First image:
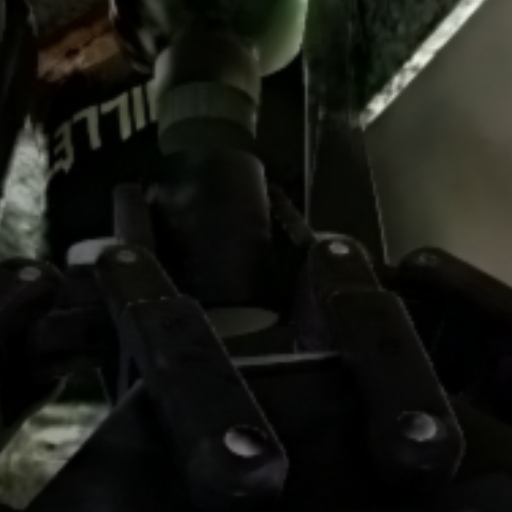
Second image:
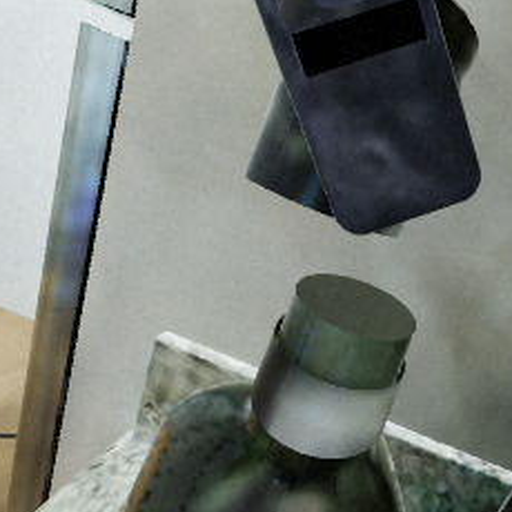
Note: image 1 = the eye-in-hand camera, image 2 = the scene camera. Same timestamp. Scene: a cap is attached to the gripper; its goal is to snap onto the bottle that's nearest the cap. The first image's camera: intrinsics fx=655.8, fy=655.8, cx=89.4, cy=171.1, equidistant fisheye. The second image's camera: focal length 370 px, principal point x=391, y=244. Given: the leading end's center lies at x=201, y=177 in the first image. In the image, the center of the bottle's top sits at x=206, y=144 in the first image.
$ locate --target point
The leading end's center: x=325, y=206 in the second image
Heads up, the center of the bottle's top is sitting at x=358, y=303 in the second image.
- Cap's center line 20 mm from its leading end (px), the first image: x=209, y=253
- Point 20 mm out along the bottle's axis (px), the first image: x=205, y=207
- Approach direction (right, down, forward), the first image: [0.11, -0.86, 0.50]
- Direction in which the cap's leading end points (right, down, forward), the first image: [-0.02, -0.89, 0.46]
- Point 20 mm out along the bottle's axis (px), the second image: x=390, y=218
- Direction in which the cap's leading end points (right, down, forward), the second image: [-0.39, 0.92, 0.11]
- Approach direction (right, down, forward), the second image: [-0.35, 0.91, 0.24]
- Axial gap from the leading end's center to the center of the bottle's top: 19 mm
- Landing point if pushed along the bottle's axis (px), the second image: x=297, y=290
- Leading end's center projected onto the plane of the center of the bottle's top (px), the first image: x=202, y=116

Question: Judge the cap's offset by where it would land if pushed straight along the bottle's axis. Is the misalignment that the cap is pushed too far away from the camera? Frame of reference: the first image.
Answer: No

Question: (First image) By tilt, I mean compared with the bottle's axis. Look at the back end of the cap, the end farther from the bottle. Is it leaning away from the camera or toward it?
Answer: Away

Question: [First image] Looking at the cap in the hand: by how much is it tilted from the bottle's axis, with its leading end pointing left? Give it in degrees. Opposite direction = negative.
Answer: 7

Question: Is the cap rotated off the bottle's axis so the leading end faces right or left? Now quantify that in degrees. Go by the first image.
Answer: 7° left
